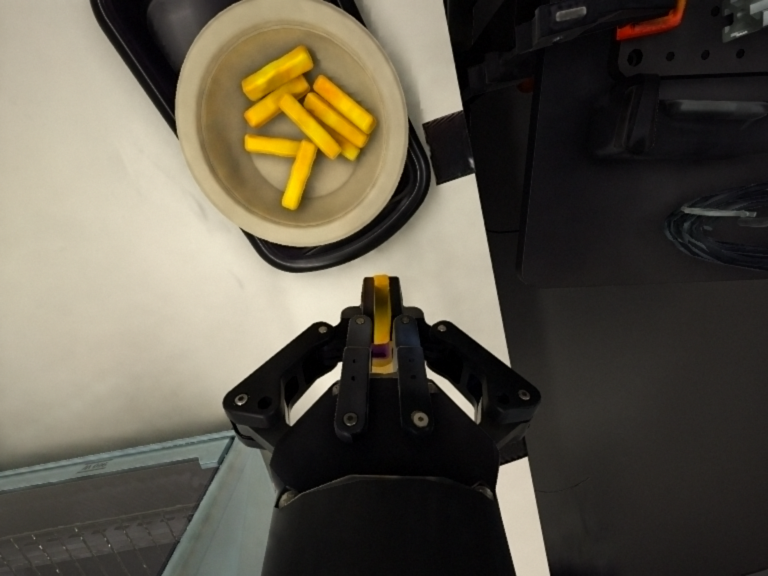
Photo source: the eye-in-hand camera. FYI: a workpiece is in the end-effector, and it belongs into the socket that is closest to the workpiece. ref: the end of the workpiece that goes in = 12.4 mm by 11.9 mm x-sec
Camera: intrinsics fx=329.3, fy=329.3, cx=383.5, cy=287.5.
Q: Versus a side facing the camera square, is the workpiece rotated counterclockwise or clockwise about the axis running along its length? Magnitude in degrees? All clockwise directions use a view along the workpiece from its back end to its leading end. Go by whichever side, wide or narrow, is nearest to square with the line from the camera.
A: 10.8° counterclockwise
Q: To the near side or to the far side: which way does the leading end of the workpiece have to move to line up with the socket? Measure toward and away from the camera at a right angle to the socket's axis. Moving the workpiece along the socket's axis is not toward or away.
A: Far side
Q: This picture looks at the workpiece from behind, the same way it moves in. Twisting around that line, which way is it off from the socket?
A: Counterclockwise.
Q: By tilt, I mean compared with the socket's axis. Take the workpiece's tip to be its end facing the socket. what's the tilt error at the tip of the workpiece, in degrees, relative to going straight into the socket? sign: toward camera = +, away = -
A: +14.8°
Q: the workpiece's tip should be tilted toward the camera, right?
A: no
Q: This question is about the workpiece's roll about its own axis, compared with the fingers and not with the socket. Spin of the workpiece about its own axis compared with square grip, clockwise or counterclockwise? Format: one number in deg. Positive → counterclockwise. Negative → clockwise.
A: 9.2
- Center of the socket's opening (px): (378, 349)
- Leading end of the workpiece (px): (379, 339)
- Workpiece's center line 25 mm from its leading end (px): (380, 313)
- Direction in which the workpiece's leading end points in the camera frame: [-0.03, 0.79, 0.61]
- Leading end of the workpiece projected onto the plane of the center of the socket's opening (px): (379, 355)
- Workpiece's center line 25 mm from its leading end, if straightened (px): (380, 320)
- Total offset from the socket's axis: 5 mm
